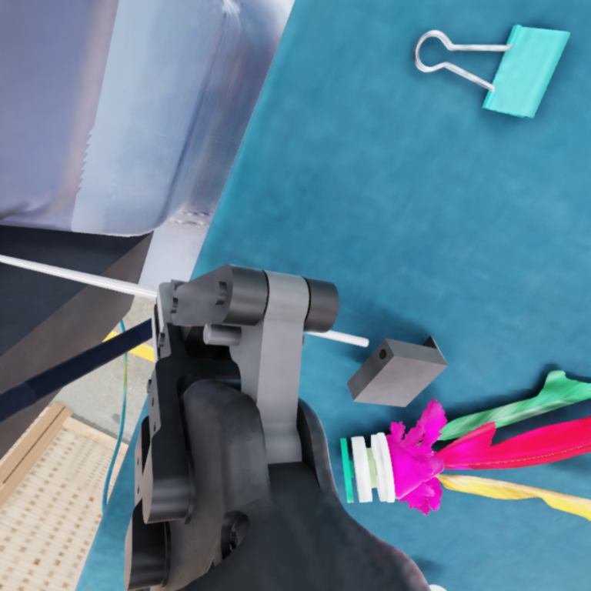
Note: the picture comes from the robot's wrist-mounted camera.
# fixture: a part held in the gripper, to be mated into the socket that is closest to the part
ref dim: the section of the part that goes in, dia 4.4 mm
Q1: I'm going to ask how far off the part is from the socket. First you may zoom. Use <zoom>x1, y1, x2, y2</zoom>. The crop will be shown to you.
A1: <zoom>310, 290, 410, 390</zoom>
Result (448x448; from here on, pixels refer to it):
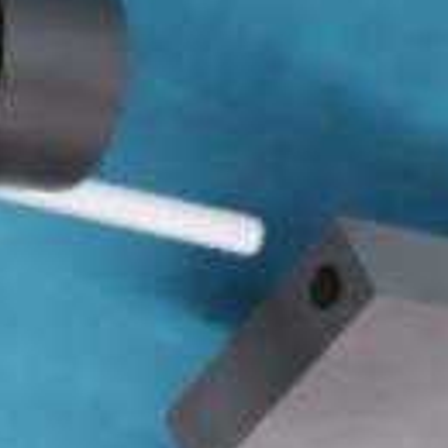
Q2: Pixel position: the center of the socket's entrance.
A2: (325, 287)
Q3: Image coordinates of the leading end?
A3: (255, 237)
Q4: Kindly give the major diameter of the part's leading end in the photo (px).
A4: 38
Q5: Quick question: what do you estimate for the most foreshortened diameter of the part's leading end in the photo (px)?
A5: 18
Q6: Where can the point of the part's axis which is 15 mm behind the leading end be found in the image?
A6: (140, 210)
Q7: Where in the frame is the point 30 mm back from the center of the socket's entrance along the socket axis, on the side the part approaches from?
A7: (111, 247)
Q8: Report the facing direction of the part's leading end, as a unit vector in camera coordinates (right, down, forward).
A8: [0.93, 0.24, 0.28]
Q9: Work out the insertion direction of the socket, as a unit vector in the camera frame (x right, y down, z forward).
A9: [0.86, 0.21, 0.46]
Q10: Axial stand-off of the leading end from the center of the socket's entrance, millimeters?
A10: 5.9 mm
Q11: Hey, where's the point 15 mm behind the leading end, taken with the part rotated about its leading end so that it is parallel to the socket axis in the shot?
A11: (152, 217)
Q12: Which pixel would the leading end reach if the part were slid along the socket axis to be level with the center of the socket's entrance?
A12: (294, 245)
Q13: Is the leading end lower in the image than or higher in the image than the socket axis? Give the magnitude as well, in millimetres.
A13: 4.1 mm higher
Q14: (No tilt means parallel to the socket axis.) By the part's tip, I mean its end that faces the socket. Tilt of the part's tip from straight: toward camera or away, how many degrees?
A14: Toward, 11°
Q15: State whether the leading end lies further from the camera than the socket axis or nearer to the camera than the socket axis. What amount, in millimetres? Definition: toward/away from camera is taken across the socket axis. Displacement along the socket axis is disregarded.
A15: 6.5 mm further
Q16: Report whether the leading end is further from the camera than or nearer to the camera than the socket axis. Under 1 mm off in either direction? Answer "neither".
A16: Further
